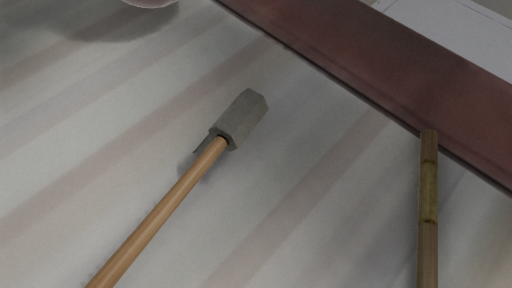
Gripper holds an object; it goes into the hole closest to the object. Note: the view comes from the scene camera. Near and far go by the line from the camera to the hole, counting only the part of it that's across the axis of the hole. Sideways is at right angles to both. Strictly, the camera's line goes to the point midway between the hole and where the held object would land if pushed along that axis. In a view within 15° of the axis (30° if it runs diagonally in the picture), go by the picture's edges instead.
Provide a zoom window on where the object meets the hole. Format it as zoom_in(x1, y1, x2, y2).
zoom_in(150, 120, 250, 220)
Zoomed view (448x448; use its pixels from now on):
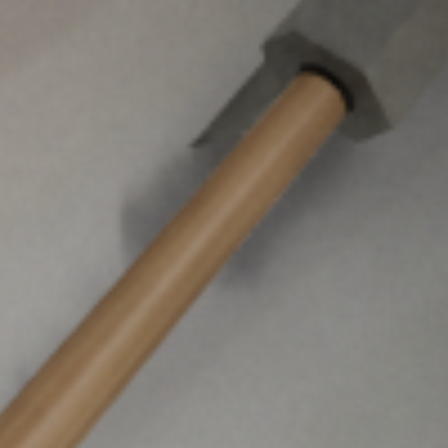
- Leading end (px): (323, 93)
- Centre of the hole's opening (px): (326, 88)
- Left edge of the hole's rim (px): (299, 66)
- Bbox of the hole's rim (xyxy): [298, 63, 354, 113]
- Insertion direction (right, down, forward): [0.52, -0.70, 0.48]
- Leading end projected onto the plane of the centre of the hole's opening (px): (331, 83)
